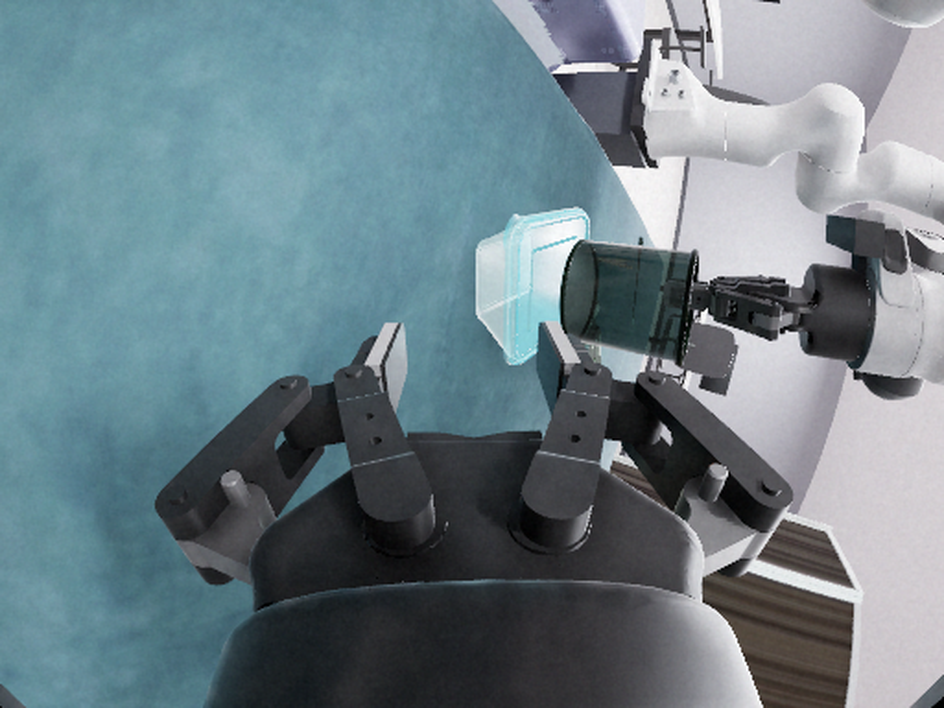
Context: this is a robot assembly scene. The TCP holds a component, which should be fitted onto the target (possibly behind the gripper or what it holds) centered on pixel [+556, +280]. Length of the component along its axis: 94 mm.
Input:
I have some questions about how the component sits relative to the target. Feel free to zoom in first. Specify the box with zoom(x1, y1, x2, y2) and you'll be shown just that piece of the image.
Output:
zoom(460, 180, 700, 420)
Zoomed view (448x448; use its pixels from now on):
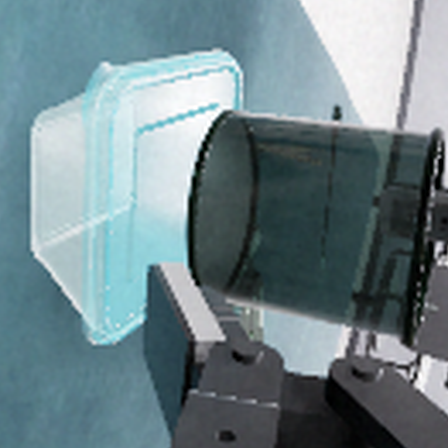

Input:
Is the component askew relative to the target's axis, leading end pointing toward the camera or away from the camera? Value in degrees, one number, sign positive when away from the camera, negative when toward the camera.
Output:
-1
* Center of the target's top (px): [180, 187]
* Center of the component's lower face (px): [221, 205]
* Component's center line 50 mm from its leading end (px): [331, 221]
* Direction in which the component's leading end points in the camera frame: [-0.82, -0.19, 0.53]
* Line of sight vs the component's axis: 71°
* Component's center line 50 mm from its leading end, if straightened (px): [329, 230]
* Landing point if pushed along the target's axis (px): [177, 196]
